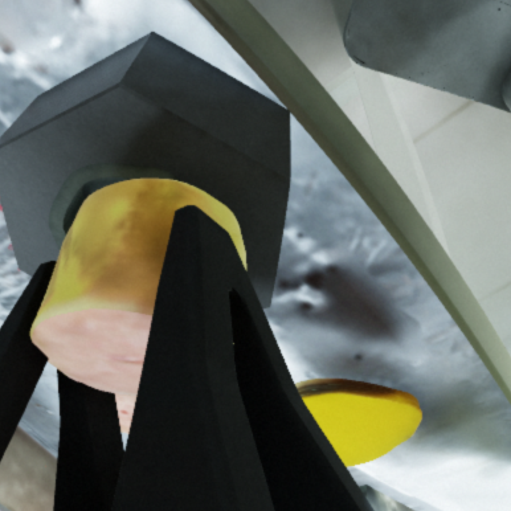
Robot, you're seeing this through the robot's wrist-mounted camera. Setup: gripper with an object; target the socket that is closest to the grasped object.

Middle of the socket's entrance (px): (132, 237)
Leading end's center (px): (157, 228)
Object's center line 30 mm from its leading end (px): (135, 353)
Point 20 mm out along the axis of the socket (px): (109, 292)
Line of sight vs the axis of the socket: 46°
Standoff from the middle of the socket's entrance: 14.7 mm
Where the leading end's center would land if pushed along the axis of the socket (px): (171, 188)
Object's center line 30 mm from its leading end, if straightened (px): (117, 339)
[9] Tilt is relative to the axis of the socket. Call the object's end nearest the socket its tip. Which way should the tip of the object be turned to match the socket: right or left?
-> Right
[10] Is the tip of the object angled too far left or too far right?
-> Too far left
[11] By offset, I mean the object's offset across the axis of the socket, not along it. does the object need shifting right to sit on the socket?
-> no
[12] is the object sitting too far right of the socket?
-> yes
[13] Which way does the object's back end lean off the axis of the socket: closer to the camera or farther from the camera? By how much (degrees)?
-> Farther, 6°
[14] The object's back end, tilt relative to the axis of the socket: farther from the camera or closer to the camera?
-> Farther
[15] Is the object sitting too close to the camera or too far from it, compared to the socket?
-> Too close
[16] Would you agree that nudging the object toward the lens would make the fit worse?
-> Yes
